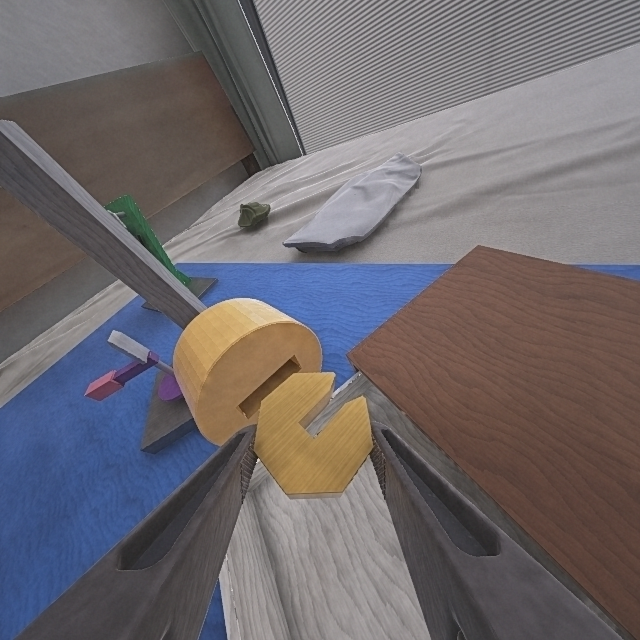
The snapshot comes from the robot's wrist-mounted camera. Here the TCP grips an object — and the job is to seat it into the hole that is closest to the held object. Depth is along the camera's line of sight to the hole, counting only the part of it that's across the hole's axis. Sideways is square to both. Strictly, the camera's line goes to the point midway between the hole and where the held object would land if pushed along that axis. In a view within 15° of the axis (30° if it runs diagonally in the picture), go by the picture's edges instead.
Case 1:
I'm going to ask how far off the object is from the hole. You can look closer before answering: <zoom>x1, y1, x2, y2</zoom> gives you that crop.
<zoom>110, 230, 450, 570</zoom>
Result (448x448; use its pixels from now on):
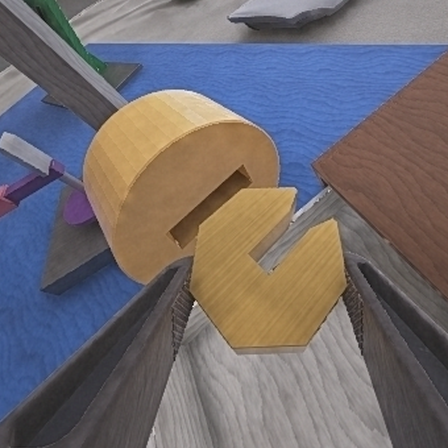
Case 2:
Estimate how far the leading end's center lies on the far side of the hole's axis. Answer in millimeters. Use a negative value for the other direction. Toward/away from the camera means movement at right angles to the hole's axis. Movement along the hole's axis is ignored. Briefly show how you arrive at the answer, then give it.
Leading end at [224, 215], hole at [213, 205]
Gap along the axis ≈ 29.6 mm
Pushed straight in, it lands at [185, 176]
Its miss has a component of 40.5 px to the near side
Scale that way ≈ 1.59 px/mm
Offset = 40.5 / 1.59 = 25.5 mm
Final answer: -25.5
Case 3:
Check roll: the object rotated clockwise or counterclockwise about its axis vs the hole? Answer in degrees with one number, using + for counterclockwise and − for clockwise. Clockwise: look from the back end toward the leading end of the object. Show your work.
Across its leading end, its midline runs from [199, 237] to [246, 195]
Matched to the hole, that would run from [200, 239] to [246, 193]
So it's rolled about 8° clockwise
Final answer: -8
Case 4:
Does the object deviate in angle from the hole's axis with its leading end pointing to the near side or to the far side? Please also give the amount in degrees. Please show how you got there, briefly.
If it were straight, the object would be seen about 51° from end-on
It's seen about 65° from end-on
Its back end leans 65 - 51 = 14° to the far side, so its leading end points to the near side
Final answer: near side, 14 degrees
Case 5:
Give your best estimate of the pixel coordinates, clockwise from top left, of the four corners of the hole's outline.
[165, 234], [242, 164], [252, 182], [182, 249]
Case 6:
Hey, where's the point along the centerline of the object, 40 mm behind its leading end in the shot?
[314, 307]
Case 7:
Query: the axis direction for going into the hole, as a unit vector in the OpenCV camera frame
[-0.67, -0.33, 0.67]
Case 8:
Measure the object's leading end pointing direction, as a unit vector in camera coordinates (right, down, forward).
[-0.73, -0.49, 0.48]
